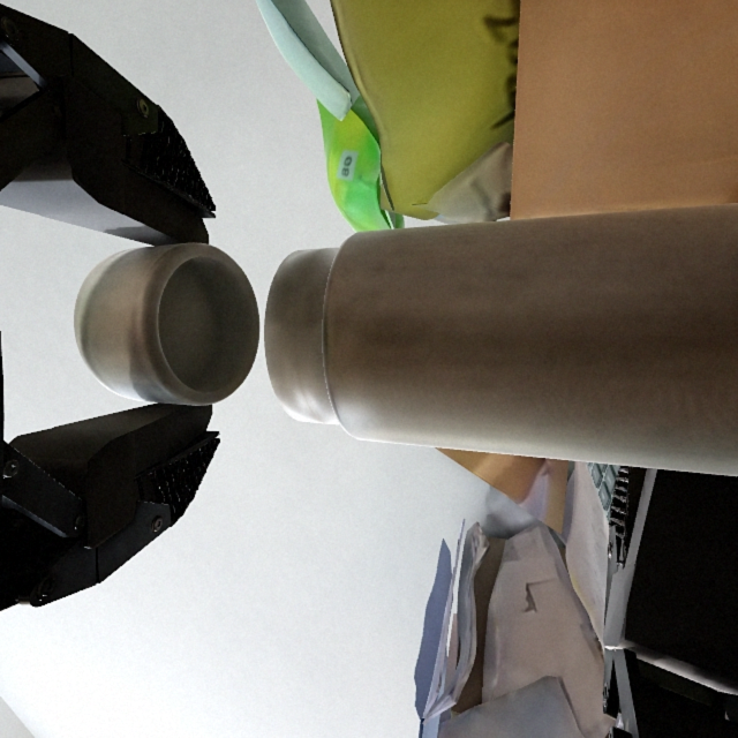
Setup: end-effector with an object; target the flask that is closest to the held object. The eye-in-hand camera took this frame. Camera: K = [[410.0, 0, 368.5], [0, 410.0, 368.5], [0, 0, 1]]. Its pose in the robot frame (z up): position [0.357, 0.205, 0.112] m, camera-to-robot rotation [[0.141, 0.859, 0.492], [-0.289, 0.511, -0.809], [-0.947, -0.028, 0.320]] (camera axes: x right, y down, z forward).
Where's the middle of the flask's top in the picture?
[309, 337]
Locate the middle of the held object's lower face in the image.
[214, 325]
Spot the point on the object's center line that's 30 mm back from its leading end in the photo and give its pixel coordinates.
[155, 325]
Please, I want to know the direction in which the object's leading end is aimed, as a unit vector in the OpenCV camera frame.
[0.94, 0.04, -0.35]
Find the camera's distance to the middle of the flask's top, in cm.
13.3 cm
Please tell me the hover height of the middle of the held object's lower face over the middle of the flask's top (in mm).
47 mm
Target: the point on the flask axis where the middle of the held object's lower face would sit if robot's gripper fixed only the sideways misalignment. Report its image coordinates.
[190, 336]
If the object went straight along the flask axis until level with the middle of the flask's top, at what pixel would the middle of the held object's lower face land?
[325, 324]
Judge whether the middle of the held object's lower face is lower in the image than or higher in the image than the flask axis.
Higher
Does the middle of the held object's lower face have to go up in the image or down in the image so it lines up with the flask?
Down
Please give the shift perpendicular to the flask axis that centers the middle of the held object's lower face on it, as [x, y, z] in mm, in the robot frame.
[-1.9, 13.4, 0.0]
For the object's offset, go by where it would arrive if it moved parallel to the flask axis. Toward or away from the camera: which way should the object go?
Toward the camera
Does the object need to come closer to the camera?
Yes.
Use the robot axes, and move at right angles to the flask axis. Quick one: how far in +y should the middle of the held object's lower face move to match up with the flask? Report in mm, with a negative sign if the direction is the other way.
+13
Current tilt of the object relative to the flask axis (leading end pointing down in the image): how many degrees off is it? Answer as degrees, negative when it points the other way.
+1
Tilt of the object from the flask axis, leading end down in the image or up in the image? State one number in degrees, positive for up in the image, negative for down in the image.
-1
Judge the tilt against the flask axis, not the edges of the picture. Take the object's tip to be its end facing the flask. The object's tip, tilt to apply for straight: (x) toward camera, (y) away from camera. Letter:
y
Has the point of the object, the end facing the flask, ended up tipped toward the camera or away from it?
Toward the camera
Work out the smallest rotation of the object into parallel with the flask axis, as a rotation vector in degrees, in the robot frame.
[-2, 0, 0]
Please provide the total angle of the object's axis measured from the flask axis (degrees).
2°
